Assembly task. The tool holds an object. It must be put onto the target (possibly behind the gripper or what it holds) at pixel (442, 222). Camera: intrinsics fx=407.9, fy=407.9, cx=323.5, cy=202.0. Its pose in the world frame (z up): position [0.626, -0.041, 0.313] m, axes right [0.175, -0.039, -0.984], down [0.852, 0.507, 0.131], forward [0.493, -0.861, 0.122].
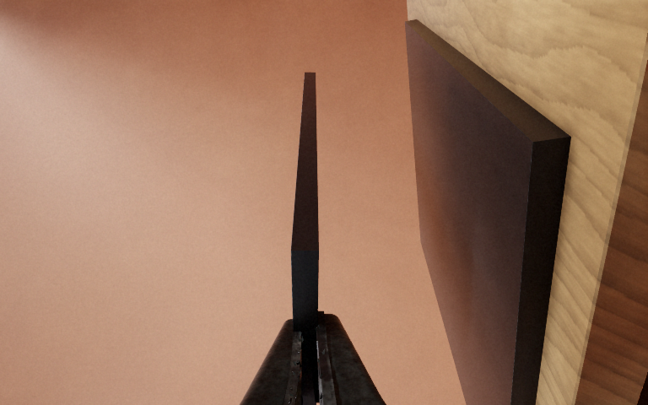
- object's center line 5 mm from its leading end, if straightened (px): (302, 263)
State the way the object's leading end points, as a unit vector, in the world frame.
[0.19, -0.06, -0.98]
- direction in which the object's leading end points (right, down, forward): [1.00, 0.01, 0.03]
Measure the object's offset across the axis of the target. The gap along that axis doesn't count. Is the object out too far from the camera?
Yes
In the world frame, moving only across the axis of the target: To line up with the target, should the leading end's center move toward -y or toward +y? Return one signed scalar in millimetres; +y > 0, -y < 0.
6
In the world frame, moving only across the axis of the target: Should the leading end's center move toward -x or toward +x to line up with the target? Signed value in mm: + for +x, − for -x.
-15
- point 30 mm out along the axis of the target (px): (354, 233)
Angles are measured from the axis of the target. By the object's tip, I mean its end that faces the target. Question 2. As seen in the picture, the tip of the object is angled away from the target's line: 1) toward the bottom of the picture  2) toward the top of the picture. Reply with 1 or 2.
1
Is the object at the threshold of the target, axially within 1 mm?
no
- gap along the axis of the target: 47 mm
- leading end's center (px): (315, 262)
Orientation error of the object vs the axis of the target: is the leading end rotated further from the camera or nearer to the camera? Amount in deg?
10 deg further
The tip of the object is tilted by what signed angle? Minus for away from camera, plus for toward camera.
-10°
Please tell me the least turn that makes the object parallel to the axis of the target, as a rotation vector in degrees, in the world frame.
[4, 11, 0]
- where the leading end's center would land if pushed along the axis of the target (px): (440, 247)
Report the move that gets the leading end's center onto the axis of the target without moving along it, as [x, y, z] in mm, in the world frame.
[-15.3, 6.0, 0.0]
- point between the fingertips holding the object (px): (307, 340)
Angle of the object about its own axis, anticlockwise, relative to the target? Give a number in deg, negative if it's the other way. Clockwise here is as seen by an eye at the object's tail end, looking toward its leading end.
-1
